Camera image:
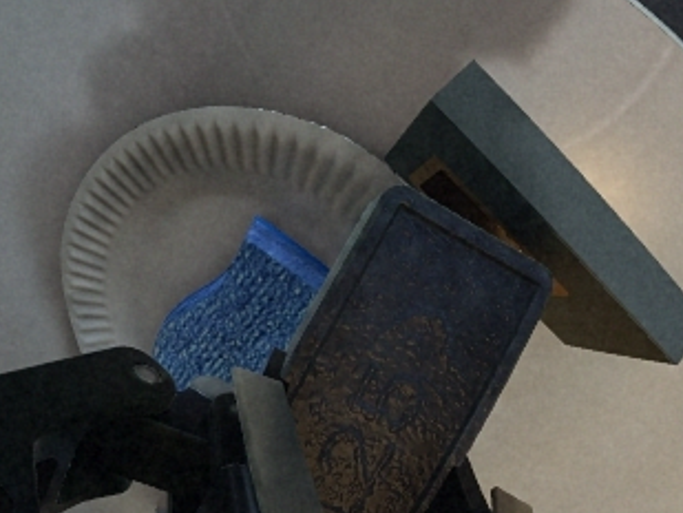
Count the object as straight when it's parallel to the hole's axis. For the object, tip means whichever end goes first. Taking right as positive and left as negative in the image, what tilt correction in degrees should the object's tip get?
15°
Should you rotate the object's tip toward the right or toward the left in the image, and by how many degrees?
Toward the right, 15°
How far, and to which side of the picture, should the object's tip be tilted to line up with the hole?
15° to the right
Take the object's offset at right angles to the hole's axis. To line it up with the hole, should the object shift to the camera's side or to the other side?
the other side
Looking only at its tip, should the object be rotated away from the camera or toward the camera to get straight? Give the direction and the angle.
Away from the camera, 5°
